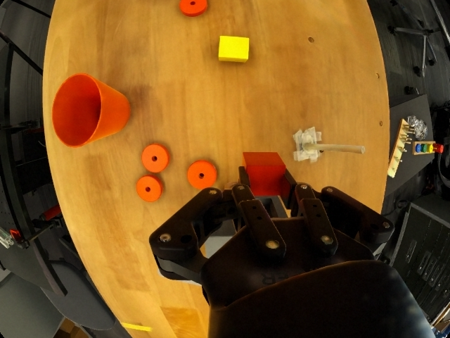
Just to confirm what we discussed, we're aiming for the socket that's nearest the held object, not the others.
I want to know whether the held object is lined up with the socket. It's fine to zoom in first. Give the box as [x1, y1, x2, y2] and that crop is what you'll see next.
[200, 130, 340, 270]
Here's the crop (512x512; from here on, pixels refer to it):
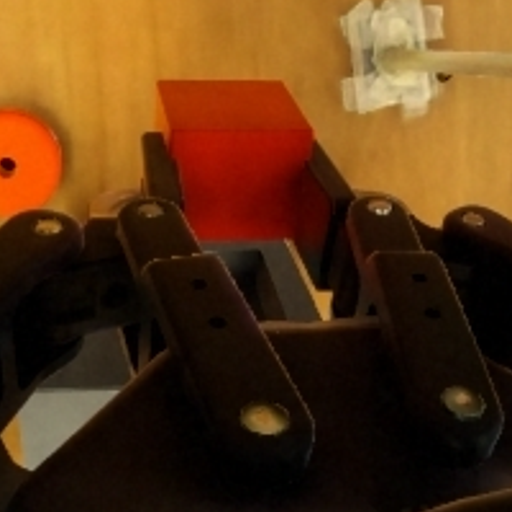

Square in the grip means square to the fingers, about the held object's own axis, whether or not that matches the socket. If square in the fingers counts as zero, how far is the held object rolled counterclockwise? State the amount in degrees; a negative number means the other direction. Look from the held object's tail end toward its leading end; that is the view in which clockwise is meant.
0

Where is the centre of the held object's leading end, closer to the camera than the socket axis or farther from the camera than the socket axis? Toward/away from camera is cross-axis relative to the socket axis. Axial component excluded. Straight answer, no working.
closer

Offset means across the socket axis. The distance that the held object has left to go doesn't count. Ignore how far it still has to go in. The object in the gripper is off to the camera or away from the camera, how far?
To the camera, 10.3 mm.

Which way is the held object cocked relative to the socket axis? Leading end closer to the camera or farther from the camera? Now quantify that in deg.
0 degrees
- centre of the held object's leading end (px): [223, 206]
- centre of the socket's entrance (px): [214, 286]
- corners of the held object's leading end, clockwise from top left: [152, 176], [273, 176], [302, 240], [162, 243]
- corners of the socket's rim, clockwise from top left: [147, 253], [260, 249], [289, 321], [160, 328]
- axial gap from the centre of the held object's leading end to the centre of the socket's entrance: 32.3 mm
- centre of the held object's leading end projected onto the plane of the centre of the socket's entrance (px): [212, 307]
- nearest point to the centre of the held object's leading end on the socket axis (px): [224, 187]
